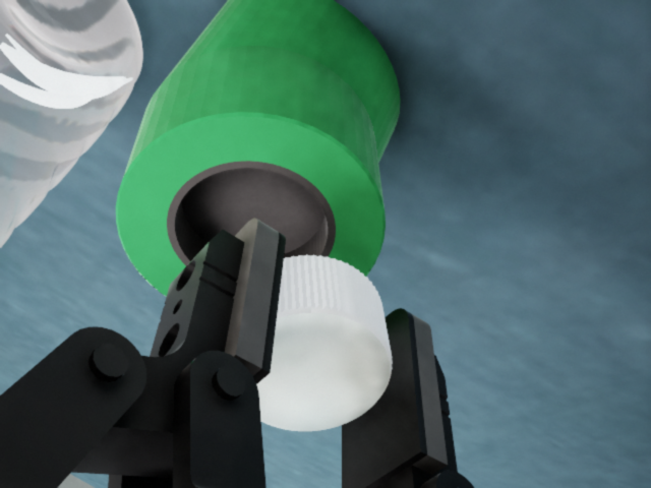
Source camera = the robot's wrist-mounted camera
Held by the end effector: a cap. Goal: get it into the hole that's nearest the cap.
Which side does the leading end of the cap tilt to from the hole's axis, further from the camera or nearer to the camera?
Further
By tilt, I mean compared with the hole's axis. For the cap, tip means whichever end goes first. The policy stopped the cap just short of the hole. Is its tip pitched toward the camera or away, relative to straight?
Its tip is pitched away from the camera.
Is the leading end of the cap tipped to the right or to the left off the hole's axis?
Left
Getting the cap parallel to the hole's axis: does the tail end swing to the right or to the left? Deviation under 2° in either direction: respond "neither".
Left
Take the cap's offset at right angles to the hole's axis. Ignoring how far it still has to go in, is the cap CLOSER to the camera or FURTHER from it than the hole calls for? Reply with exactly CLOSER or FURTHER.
FURTHER
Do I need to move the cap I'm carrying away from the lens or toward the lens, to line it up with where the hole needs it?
I need to move it toward the lens.
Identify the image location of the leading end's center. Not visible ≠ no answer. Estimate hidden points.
(305, 317)
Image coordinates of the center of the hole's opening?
(251, 231)
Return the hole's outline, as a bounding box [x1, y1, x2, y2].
[174, 168, 327, 286]
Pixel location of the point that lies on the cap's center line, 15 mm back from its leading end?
(309, 366)
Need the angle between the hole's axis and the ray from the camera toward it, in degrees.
39°
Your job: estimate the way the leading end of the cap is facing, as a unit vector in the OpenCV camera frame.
[-0.07, -0.55, 0.83]
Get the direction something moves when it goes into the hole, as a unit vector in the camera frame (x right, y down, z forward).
[-0.02, -0.64, 0.77]
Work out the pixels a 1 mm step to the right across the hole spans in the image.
4.4
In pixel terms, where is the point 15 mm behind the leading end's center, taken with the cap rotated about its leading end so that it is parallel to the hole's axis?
(305, 372)
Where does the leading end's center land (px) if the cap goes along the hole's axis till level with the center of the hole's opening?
(305, 250)
